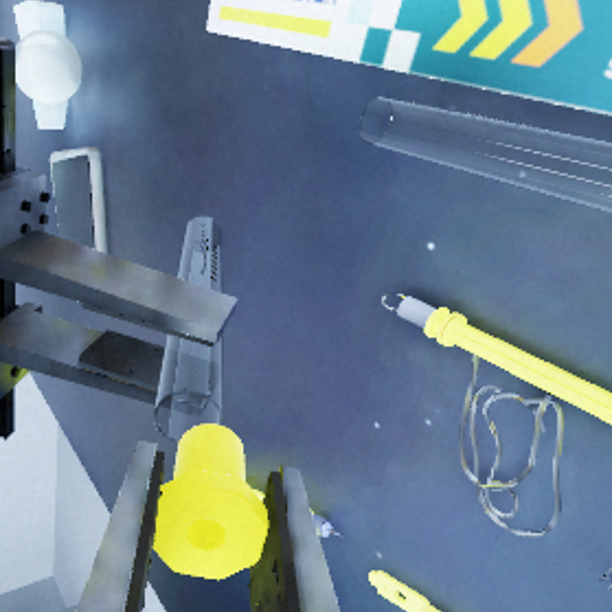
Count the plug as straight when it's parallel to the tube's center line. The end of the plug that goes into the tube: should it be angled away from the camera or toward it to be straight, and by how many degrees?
Toward the camera, 6°
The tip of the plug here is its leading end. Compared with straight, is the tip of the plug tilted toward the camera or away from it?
The tip is tilted 6° away from the camera.
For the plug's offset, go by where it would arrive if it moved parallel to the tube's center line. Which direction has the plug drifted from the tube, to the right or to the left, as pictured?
It has drifted to the right.
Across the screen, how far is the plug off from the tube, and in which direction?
6 mm to the right
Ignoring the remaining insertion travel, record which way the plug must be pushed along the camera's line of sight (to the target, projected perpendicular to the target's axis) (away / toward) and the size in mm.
Away, 3 mm
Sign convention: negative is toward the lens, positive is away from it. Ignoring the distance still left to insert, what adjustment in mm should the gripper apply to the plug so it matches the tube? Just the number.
3
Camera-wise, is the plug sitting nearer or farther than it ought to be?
nearer
